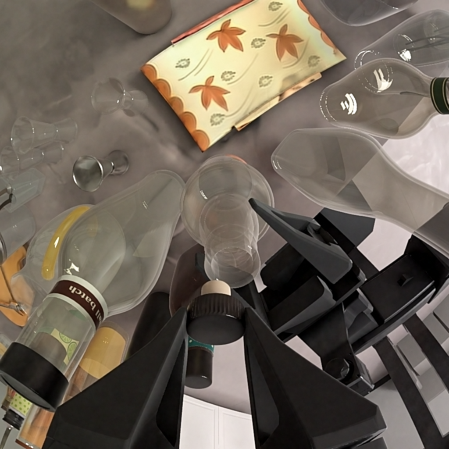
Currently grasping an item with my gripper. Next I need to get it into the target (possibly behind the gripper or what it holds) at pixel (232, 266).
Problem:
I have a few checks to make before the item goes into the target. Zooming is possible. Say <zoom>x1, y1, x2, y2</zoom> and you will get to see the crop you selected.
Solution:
<zoom>140, 230, 280, 370</zoom>
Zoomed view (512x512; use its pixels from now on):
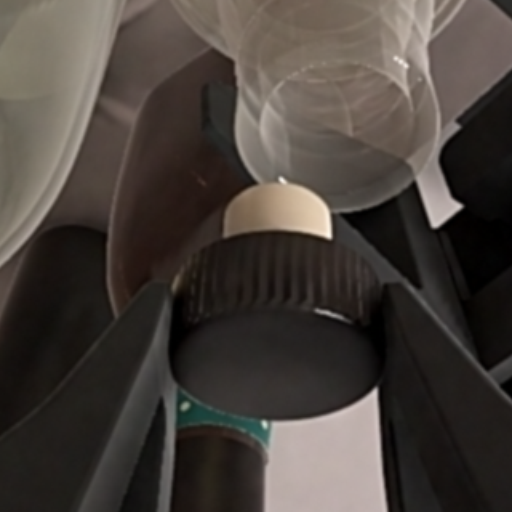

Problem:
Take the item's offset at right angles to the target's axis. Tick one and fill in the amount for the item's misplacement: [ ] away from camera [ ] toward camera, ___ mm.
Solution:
Away from camera, 11.1 mm

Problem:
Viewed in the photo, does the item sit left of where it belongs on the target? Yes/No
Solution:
Yes

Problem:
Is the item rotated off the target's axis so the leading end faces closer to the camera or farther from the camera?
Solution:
closer

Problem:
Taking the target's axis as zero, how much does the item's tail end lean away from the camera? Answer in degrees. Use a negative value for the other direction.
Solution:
8

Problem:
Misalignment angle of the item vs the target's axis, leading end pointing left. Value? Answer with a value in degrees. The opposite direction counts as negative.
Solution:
0

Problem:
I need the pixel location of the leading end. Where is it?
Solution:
(277, 215)

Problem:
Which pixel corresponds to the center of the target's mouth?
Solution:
(338, 133)

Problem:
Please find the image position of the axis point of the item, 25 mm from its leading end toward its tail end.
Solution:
(277, 357)

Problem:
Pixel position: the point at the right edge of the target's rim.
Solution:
(416, 130)

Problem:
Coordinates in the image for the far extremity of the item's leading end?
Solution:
(279, 249)

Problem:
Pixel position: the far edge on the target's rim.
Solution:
(338, 196)

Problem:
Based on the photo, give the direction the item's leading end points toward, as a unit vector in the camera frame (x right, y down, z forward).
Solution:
[-0.02, -0.52, 0.86]

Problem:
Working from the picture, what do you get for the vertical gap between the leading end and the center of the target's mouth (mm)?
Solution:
4.8 mm

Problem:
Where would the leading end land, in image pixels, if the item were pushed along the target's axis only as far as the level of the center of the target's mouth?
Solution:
(277, 195)
